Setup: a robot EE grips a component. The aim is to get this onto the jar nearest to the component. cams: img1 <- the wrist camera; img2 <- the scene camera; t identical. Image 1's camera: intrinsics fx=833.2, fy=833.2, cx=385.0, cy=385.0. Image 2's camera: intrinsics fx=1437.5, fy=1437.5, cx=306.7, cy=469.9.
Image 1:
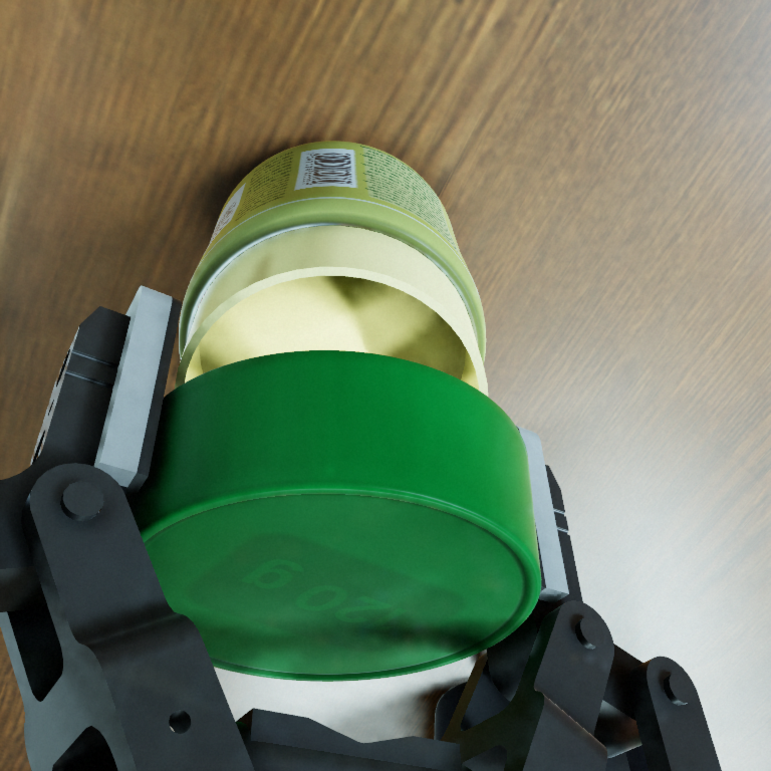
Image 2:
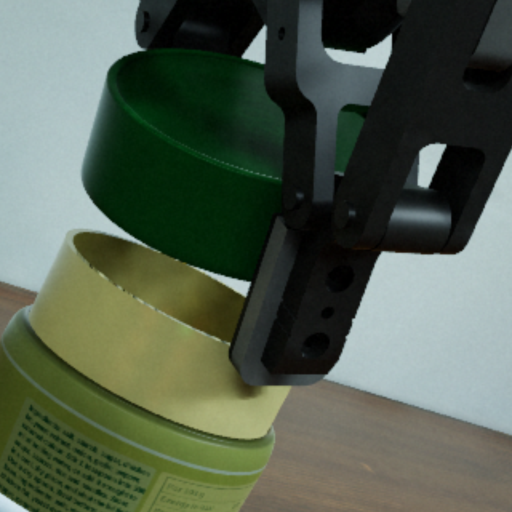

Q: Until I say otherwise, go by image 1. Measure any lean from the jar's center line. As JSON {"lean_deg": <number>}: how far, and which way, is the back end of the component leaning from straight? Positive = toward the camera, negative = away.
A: {"lean_deg": -18}
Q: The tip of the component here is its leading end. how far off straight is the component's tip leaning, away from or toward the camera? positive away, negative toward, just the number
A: -18°
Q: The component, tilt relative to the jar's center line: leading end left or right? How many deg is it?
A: 0 degrees
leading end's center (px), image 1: (330, 482)
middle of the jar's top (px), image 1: (332, 411)
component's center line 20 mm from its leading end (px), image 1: (328, 588)
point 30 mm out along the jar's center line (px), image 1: (331, 510)
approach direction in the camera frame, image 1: [-0.05, -0.52, 0.85]
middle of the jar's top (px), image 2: (189, 293)
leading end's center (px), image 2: (231, 207)
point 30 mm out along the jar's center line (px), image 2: (248, 175)
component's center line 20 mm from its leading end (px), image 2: (255, 125)
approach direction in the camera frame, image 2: [-0.46, 0.84, 0.28]
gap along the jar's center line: 22.1 mm
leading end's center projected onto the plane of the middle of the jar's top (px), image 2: (188, 293)
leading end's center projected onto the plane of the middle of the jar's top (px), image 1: (332, 412)
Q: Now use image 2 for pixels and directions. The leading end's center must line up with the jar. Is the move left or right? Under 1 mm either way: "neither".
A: neither
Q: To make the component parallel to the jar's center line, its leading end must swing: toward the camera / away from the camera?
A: toward
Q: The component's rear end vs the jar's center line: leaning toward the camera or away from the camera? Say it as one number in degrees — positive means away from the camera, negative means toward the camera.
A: -16
